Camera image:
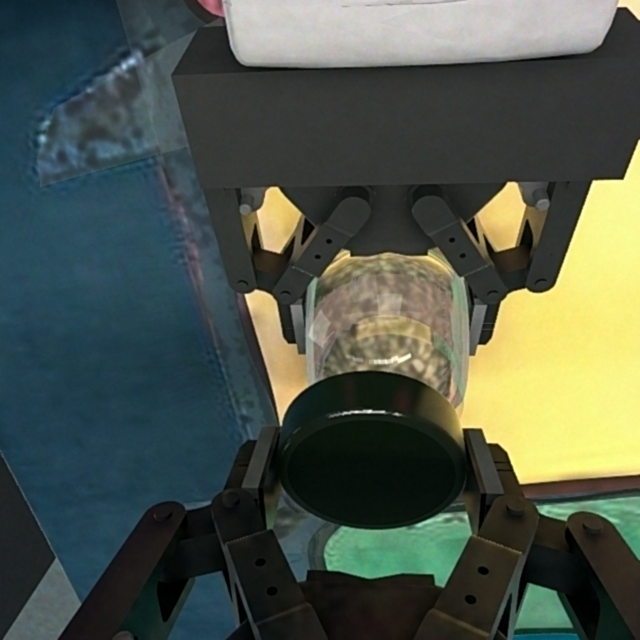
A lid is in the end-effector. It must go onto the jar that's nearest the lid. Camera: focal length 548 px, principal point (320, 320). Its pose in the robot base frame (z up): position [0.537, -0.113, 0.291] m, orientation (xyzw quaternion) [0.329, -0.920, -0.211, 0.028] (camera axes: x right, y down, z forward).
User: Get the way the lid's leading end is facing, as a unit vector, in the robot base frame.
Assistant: [0.14, -0.17, -0.97]

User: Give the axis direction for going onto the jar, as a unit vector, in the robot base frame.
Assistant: [0.00, 0.00, -1.00]

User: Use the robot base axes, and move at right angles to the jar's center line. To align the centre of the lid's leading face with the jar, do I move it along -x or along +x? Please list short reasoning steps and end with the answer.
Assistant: Move right ≈ 6.9 mm, along [-0.75, -0.67, 0.00]
Move to the far side ≈ -0.3 mm, along [-0.67, 0.75, 0.00]
x: 6.9 × -0.75 + -0.3 × -0.67 = -5.0 mm
Final answer: -x

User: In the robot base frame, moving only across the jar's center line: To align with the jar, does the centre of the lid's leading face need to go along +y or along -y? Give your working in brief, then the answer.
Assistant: Move right ≈ 6.9 mm, along [-0.75, -0.67, 0.00]
Move to the far side ≈ -0.3 mm, along [-0.67, 0.75, 0.00]
y: 6.9 × -0.67 + -0.3 × 0.75 = -4.8 mm
Final answer: -y

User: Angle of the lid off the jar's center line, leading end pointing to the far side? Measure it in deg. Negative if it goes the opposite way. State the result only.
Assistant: -13

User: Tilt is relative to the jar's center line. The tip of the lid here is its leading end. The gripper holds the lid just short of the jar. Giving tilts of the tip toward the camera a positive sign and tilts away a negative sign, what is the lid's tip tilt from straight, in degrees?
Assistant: +13°

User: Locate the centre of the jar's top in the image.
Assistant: (387, 386)

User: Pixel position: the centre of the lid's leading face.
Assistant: (370, 435)

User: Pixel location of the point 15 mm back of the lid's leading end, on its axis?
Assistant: (370, 469)

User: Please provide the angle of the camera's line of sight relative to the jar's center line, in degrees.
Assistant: 31°

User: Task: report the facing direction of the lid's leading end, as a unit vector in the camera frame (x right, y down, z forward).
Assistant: [0.08, -0.60, 0.80]

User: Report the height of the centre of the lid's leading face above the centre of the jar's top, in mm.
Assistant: 33.6 mm

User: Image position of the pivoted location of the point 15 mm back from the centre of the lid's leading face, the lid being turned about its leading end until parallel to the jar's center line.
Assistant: (370, 462)

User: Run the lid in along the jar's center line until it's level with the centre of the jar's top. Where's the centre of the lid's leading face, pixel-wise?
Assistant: (370, 387)
